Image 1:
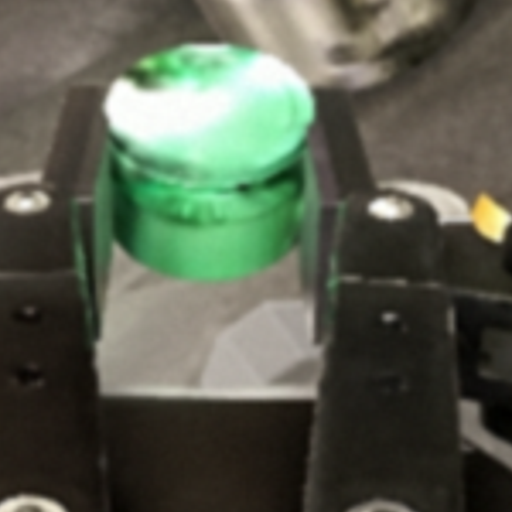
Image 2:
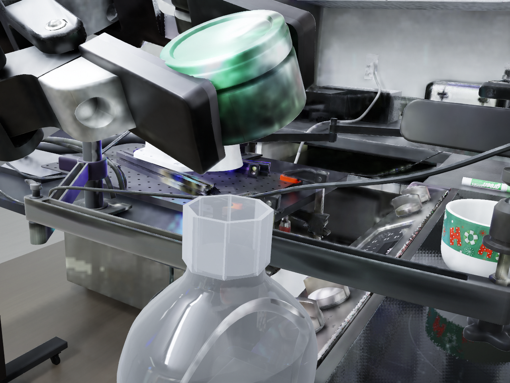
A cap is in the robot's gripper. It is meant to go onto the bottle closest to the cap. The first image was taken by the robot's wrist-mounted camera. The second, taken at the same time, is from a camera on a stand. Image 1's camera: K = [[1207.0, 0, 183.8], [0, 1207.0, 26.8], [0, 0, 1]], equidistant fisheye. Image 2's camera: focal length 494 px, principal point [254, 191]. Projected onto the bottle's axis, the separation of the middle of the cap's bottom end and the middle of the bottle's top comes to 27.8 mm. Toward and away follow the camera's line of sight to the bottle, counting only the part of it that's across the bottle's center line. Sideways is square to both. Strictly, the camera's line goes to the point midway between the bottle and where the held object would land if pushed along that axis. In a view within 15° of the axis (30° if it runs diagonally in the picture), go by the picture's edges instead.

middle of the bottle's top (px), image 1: [269, 359]
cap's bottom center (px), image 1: [207, 208]
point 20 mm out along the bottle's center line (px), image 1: [213, 286]
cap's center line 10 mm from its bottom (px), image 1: [207, 158]
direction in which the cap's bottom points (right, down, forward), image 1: [0.01, 0.82, 0.57]
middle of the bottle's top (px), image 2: [228, 207]
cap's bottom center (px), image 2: [245, 111]
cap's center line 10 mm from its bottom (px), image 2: [234, 75]
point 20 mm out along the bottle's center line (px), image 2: [231, 136]
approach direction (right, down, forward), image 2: [-0.05, 0.96, 0.29]
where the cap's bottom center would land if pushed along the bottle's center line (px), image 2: [240, 217]
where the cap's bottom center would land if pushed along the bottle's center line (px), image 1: [284, 315]
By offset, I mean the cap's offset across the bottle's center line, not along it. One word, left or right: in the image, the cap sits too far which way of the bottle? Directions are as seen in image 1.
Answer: right
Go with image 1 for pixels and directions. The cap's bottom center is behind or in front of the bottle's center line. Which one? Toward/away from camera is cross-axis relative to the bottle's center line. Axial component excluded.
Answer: behind
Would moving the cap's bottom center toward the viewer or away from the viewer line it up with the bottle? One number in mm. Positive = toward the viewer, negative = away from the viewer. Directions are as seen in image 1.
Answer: 6.1
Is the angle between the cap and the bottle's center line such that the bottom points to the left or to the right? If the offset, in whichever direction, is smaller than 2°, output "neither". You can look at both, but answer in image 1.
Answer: left
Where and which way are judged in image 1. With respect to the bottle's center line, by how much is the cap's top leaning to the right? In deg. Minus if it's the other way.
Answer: 25
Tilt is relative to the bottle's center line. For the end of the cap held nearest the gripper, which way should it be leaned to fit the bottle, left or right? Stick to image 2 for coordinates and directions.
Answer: right
